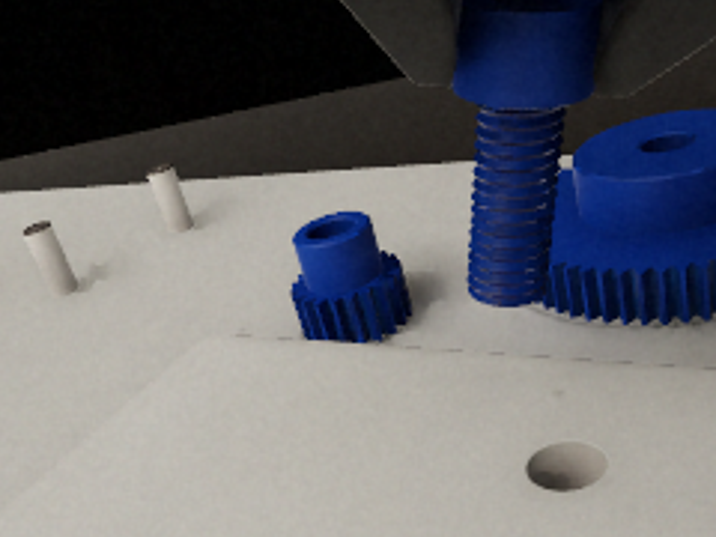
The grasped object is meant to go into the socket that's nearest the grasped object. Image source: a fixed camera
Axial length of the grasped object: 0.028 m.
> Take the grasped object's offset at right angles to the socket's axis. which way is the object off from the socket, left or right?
left
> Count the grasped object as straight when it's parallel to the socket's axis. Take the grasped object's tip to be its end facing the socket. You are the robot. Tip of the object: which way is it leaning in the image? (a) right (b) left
b
